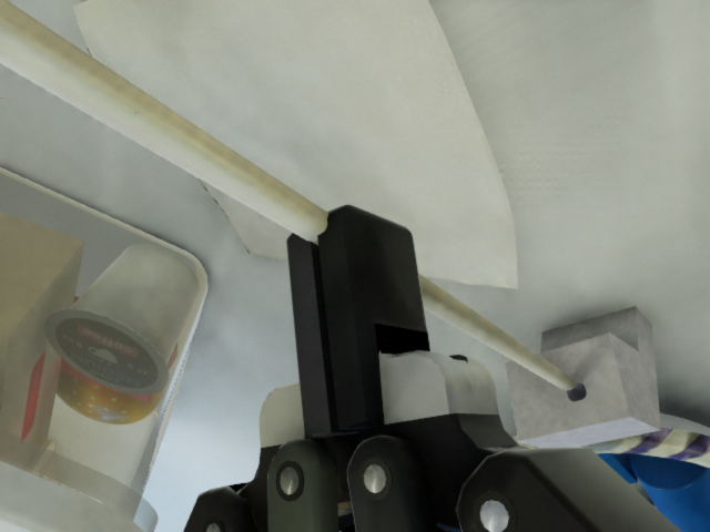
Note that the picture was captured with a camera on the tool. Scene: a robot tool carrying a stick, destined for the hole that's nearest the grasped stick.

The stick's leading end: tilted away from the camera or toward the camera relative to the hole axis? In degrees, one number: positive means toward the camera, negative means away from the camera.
-1
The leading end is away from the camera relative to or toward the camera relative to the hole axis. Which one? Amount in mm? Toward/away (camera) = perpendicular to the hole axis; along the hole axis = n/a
Away, 2.6 mm
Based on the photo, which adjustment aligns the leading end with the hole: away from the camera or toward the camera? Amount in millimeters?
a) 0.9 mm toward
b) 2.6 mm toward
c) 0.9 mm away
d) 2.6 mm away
b
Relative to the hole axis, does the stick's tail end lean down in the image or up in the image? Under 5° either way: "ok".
ok
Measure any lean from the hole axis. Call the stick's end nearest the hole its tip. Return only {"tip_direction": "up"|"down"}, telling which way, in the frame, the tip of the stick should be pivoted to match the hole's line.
{"tip_direction": "up"}
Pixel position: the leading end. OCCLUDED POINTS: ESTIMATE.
[569, 385]
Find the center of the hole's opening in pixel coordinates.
[576, 392]
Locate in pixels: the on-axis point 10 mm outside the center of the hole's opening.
[562, 385]
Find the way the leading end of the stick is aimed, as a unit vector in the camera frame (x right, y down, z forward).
[0.62, 0.37, 0.70]
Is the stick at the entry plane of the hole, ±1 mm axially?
Yes
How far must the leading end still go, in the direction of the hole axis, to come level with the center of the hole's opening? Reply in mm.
0.3 mm
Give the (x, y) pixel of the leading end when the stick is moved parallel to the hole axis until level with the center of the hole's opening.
[570, 385]
